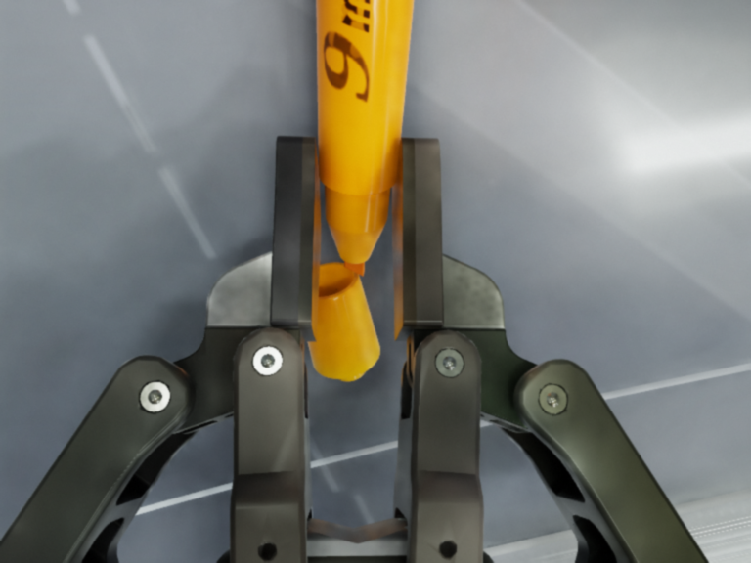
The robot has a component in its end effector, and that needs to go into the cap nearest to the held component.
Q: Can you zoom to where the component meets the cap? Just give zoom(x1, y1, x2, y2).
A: zoom(260, 150, 460, 350)
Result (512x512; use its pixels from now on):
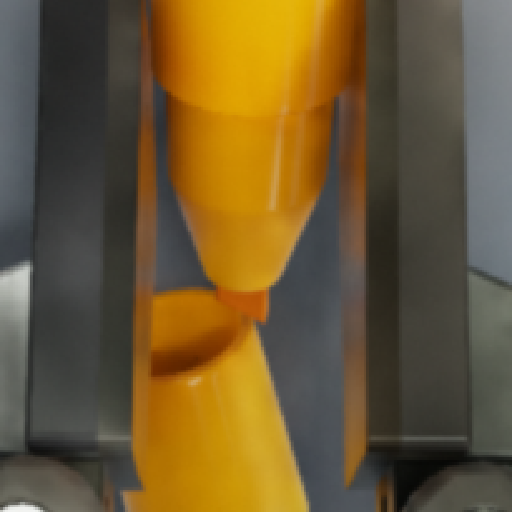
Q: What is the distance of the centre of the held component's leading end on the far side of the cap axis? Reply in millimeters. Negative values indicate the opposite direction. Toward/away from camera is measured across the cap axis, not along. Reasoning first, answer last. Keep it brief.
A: Leading end at [247, 315], cap at [170, 334]
Gap along the axis ≈ 2.4 mm
Pushed straight in, it lands at [252, 336]
Its miss has a component of 21.8 px towards the camera
Scale that way ≈ 5.79 px/mm
Offset = 21.8 / 5.79 = 3.8 mm
So: -3.8
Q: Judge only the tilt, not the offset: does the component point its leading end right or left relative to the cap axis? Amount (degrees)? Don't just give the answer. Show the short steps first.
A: Leading end at [247, 315]
20 mm back along its center line: [255, 130]
If it were straight, that would be at [203, 126]
The difference has a component of 48.9 px right
At about 11.66 px/mm, that's 48.9 / 11.66 = 4.2 mm
Its back end leans asin(4.2 / 20) = 12° that way, so its leading end points left
So: left, 12°
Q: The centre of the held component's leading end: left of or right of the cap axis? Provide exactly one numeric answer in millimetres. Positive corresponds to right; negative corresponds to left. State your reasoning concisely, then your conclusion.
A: Leading end at [247, 315], cap at [170, 334]
Gap along the axis ≈ 2.4 mm
Pushed straight in, it lands at [252, 336]
Its miss has a component of 78.9 px right
Scale that way ≈ 10.61 px/mm
Offset = 78.9 / 10.61 = 7.4 mm
So: +7.4
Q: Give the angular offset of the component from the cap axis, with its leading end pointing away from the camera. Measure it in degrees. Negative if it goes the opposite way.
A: +6
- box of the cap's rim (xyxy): [100, 293, 241, 377]
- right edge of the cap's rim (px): [240, 316]
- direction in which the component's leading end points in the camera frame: [-0.05, 0.78, 0.62]
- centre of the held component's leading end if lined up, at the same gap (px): [165, 313]
